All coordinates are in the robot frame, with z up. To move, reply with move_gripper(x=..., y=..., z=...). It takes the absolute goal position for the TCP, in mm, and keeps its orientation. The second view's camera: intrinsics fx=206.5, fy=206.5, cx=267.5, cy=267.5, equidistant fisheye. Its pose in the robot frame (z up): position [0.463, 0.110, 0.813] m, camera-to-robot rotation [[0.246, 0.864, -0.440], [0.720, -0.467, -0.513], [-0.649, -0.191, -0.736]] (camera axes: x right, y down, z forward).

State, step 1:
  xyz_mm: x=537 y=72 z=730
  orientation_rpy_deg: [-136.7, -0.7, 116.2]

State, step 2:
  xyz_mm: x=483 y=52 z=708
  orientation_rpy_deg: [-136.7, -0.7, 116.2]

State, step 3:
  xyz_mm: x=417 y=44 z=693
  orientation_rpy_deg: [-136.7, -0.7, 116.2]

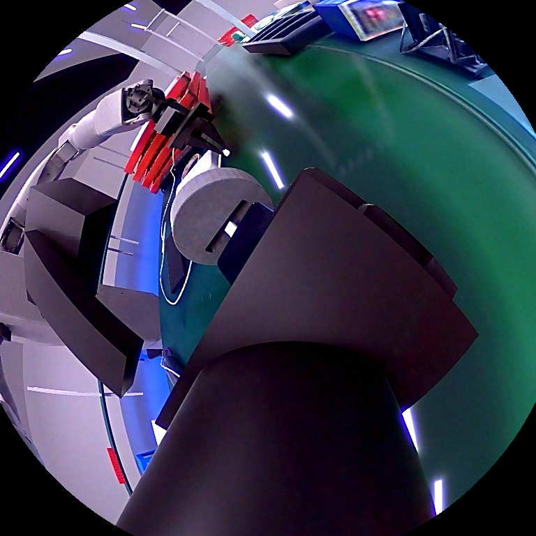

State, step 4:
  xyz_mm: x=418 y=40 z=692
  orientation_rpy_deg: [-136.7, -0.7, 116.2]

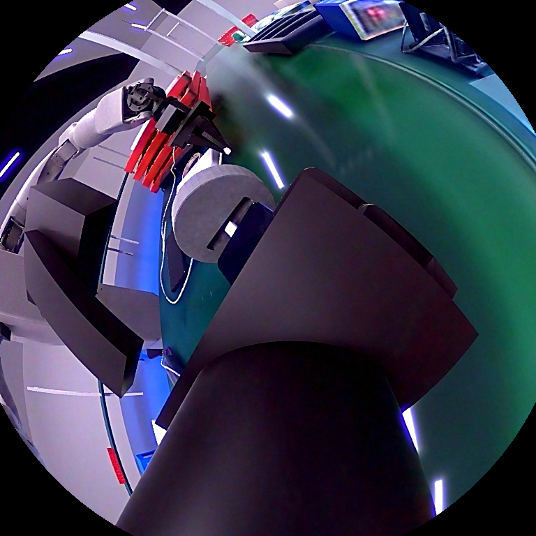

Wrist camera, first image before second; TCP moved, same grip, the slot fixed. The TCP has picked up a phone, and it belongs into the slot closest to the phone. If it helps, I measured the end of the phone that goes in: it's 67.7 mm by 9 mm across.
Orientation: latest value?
[-136.7, -0.7, 116.2]
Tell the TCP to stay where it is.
move_gripper(x=418, y=40, z=692)
